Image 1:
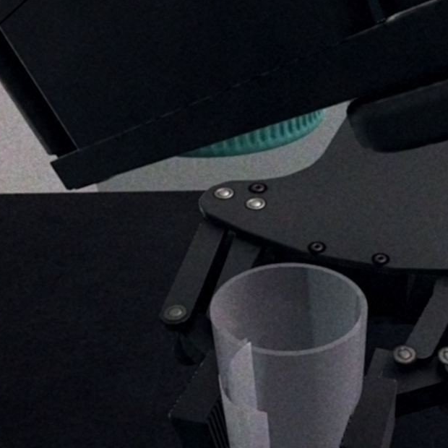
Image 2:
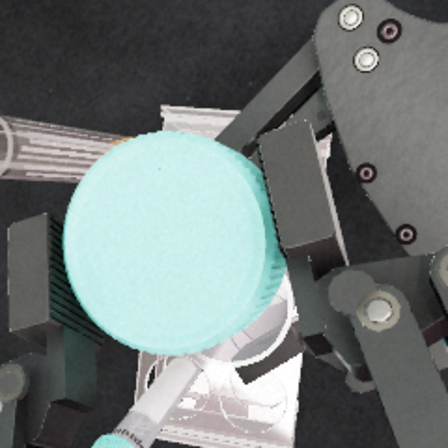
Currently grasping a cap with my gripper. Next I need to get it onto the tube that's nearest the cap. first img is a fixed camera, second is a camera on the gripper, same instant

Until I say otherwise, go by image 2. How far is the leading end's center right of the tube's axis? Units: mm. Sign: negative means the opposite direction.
-3
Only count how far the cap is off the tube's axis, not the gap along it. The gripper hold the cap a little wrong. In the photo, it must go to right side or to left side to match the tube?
Right side
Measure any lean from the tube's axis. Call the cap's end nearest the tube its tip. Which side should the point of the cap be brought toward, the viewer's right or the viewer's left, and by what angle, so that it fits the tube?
The viewer's left, 4°
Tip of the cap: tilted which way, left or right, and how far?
4° to the right
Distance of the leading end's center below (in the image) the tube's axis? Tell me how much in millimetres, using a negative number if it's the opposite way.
-14
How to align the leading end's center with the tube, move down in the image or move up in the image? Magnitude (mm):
Down, 14 mm
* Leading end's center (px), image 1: (216, 111)
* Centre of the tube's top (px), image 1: (291, 304)
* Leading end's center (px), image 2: (187, 243)
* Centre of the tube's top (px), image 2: (228, 304)
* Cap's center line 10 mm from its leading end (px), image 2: (168, 243)
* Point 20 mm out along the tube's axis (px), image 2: (214, 316)
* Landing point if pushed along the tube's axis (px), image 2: (216, 240)
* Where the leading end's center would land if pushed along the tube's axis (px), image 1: (234, 275)
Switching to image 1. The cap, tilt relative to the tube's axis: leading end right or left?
Right
